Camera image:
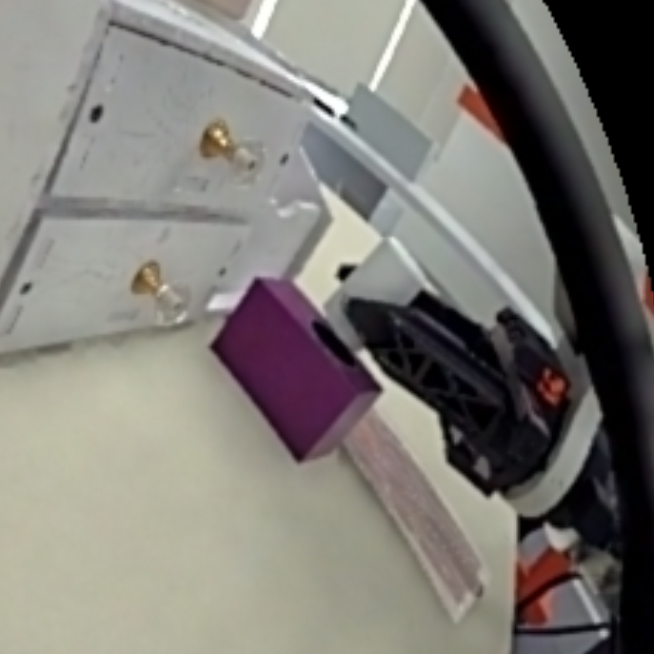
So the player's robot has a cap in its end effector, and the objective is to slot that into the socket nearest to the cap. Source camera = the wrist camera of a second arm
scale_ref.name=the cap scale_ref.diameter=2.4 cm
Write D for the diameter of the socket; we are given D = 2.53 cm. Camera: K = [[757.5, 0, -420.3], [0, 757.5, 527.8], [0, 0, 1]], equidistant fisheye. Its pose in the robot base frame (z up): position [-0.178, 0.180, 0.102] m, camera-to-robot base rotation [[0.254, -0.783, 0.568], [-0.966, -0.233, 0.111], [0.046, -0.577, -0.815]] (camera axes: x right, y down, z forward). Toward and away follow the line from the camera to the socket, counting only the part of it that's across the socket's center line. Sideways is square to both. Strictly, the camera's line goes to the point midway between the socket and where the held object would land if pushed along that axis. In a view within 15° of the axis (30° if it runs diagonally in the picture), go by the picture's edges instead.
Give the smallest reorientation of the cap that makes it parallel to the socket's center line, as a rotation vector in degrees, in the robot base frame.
[-4, 6, 0]

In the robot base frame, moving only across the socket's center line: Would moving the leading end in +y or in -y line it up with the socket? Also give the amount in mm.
0.7 mm -y

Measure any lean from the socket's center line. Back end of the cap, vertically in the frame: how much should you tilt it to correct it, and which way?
7.5°, up

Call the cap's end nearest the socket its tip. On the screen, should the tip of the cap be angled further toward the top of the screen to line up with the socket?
No

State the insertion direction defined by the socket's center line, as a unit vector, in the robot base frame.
[0.00, 0.00, -1.00]

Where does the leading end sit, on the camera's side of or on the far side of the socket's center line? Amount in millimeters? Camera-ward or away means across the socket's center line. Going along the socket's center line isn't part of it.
Unclear from this view: somewhere between 13.0 mm to the camera's side and 6.0 mm to the far side. A closer look or another angle would help.
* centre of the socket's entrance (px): (333, 343)
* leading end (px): (342, 328)
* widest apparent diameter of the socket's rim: 63 px
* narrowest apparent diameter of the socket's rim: 16 px
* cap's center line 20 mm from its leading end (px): (372, 295)
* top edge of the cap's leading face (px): (323, 304)
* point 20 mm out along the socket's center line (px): (360, 306)
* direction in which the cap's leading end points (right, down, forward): [-0.09, 0.47, 0.88]
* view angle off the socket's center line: 74.4 degrees
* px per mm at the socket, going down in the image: 2.5
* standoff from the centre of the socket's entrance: 7.5 mm
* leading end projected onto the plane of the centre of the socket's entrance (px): (332, 341)
